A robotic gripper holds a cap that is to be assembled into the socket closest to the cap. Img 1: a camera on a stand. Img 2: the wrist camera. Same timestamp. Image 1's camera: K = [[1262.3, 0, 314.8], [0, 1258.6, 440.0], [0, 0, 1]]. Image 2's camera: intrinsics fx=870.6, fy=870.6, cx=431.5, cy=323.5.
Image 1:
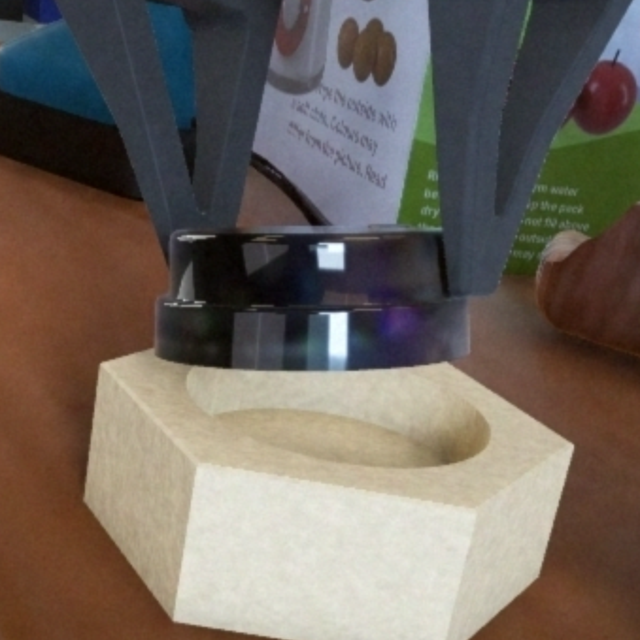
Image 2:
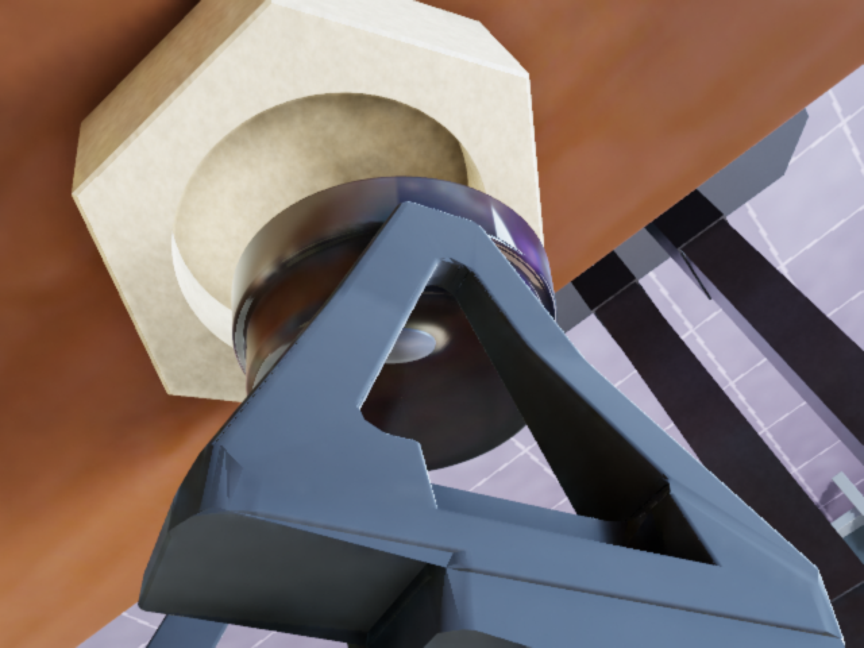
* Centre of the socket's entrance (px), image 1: [339, 402]
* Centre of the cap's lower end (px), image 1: [312, 350]
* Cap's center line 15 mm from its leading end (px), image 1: [311, 274]
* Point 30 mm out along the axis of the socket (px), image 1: [366, 263]
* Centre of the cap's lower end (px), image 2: [393, 300]
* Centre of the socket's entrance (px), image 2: [337, 245]
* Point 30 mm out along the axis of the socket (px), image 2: [367, 333]
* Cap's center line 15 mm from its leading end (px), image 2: [398, 359]
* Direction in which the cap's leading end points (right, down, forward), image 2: [-0.10, -0.75, 0.65]
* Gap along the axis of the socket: 1.26 cm
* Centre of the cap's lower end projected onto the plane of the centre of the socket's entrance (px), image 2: [380, 266]
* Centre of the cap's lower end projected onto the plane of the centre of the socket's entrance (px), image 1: [301, 408]
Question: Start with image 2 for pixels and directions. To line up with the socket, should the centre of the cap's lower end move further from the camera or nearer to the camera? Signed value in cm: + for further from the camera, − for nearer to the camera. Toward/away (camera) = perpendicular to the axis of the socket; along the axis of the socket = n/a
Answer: -0.84
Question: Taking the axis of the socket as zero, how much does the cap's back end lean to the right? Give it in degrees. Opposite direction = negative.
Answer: -12
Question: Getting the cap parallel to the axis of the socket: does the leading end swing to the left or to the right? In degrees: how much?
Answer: 12° left
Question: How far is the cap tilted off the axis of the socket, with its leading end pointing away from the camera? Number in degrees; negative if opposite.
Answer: -9
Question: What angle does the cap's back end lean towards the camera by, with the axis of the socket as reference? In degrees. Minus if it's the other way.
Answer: -9
